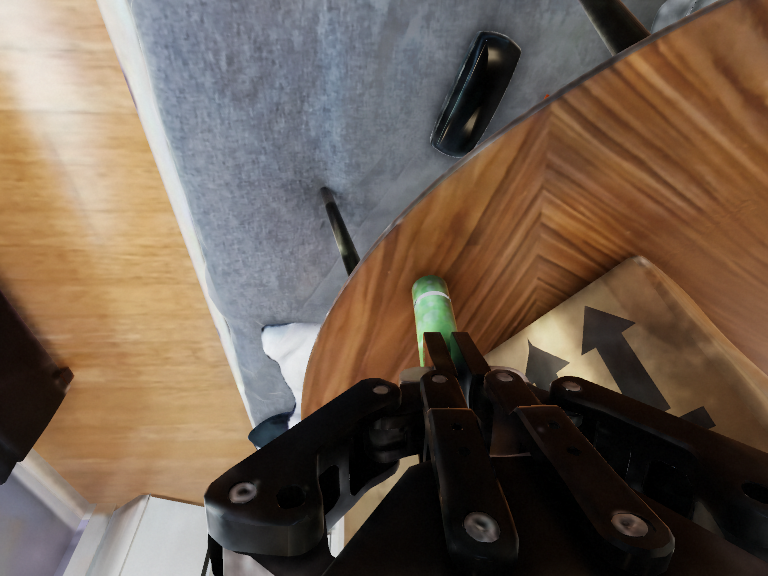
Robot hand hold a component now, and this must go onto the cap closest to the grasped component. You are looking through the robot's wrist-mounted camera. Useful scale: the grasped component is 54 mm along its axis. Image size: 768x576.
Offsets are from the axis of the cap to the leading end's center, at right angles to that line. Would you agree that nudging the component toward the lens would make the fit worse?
Yes

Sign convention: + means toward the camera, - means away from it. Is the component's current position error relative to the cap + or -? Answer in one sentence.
The error is +.

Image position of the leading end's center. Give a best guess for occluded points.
[432, 301]

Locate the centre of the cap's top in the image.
[431, 299]

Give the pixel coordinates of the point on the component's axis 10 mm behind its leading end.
[434, 316]

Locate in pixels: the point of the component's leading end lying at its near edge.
[429, 289]

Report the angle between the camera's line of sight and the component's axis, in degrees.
45

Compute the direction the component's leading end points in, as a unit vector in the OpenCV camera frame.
[-0.04, -0.67, 0.74]

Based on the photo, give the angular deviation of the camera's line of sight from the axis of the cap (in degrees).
41

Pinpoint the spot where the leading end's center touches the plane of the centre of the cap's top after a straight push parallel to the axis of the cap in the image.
[431, 297]
